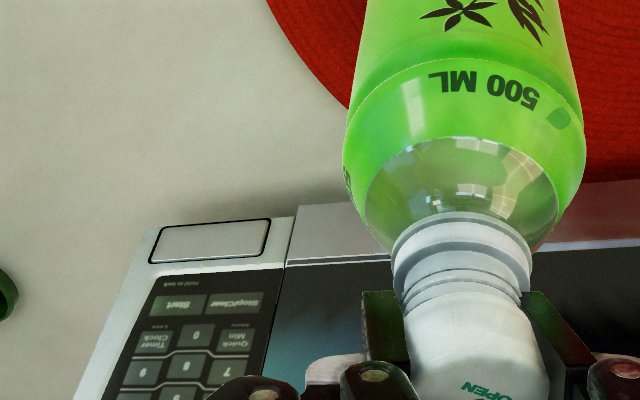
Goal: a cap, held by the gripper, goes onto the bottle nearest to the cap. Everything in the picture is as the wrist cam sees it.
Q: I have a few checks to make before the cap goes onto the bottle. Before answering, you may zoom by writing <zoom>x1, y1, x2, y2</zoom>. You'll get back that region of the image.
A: <zoom>340, 180, 560, 400</zoom>
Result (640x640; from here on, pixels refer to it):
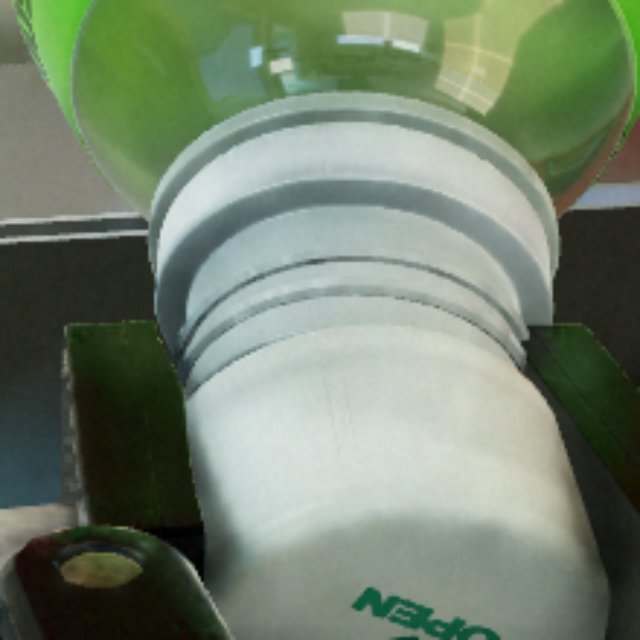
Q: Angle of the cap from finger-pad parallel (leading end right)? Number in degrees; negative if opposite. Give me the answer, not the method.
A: 0
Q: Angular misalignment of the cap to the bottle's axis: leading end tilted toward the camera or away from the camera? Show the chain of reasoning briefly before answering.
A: If it were straight, the cap would be seen about 53° from end-on
It's seen about 46° from end-on
Its back end leans 53 - 46 = 7° toward the camera, so its leading end points away from the camera
Answer: away
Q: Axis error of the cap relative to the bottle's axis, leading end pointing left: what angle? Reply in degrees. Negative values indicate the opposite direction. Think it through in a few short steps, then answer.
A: Leading end at (351, 471)
10 mm back along its center line: (374, 577)
If it were straight, that would be at (352, 589)
The difference has a component of 22.6 px right
At about 14.82 px/mm, that's 22.6 / 14.82 = 1.5 mm
Its back end leans asin(1.5 / 10) = 9° that way, so its leading end points left
Answer: +9
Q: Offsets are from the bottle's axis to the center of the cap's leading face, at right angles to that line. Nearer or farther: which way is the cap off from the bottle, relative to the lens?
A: Nearer
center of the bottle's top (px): (351, 442)
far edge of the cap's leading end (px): (355, 610)
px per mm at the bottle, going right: 13.7
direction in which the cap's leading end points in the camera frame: [0.00, -0.57, 0.82]
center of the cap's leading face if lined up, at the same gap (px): (351, 488)
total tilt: 11°
